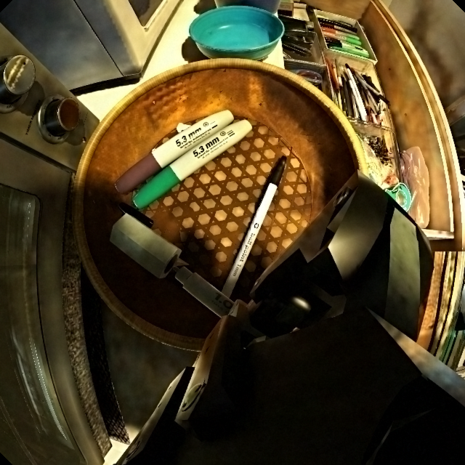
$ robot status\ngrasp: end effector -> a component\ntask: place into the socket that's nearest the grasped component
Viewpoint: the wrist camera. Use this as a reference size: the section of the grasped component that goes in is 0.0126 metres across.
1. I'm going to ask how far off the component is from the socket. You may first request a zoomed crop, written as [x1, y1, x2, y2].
[150, 230, 250, 330]
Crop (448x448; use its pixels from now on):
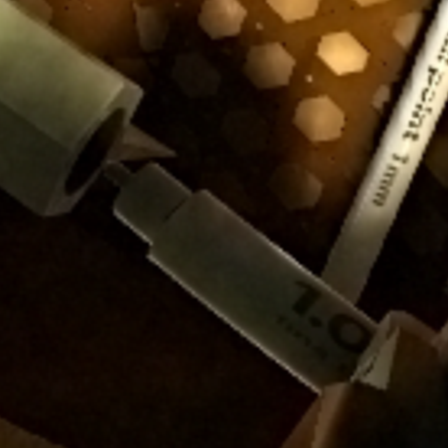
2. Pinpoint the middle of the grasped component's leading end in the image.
x=107, y=164
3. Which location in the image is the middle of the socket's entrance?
x=95, y=152
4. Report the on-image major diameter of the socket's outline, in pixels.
105 px
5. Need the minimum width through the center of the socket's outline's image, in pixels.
23 px
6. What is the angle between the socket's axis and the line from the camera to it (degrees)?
77 degrees
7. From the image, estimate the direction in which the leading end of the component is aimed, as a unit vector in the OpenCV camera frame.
[-0.79, -0.58, 0.22]
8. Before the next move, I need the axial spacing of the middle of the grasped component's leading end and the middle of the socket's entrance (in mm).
2 mm
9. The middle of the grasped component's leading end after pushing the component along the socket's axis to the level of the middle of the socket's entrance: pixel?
x=96, y=156
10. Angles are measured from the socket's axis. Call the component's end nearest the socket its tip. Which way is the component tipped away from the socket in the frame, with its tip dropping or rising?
rising
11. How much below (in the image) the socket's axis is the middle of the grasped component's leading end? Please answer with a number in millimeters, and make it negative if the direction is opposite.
0
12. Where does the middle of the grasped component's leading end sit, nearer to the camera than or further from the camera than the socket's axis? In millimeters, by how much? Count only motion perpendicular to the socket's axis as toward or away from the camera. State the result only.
further, 2 mm
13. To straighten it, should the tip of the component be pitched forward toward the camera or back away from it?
The tip should be pitched forward toward the camera.
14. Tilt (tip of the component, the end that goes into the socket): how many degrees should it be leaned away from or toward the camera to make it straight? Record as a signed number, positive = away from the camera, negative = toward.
-8°
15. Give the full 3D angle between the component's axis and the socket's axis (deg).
10 degrees
